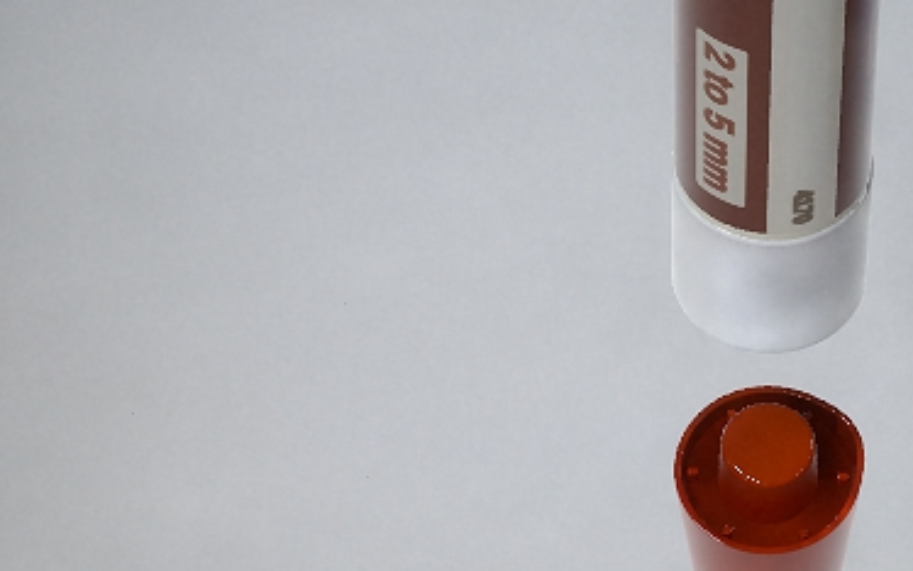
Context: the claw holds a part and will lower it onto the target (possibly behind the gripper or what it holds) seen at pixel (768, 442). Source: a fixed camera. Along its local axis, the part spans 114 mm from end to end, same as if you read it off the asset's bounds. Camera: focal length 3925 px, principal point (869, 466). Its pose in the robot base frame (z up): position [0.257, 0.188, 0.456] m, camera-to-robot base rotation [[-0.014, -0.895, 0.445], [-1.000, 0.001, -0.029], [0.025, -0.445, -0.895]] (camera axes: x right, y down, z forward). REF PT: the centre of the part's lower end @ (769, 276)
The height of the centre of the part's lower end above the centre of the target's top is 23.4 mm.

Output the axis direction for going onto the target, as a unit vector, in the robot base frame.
[0.00, 0.00, -1.00]
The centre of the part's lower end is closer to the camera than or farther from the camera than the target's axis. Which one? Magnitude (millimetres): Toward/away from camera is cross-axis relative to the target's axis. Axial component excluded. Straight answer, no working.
Farther, 5.1 mm
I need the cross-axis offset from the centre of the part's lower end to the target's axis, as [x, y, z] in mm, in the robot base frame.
[-5.1, 0.1, 0.0]
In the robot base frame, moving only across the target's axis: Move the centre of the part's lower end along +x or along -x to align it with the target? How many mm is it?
-x, 5.1 mm
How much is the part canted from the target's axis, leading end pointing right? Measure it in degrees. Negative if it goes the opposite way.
-1
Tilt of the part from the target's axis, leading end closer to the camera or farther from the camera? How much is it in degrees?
Closer, 8 degrees
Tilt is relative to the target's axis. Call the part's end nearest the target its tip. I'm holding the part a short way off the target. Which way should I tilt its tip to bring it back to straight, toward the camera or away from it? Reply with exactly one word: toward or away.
away
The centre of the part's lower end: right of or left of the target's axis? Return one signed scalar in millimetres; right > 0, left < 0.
0.0
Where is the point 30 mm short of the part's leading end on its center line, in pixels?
(775, 62)
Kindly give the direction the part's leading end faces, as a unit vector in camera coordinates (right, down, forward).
[-0.04, 0.56, 0.83]
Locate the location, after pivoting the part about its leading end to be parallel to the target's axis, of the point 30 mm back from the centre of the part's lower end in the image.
(770, 101)
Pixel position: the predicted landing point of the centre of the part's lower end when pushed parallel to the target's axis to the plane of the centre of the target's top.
(768, 395)
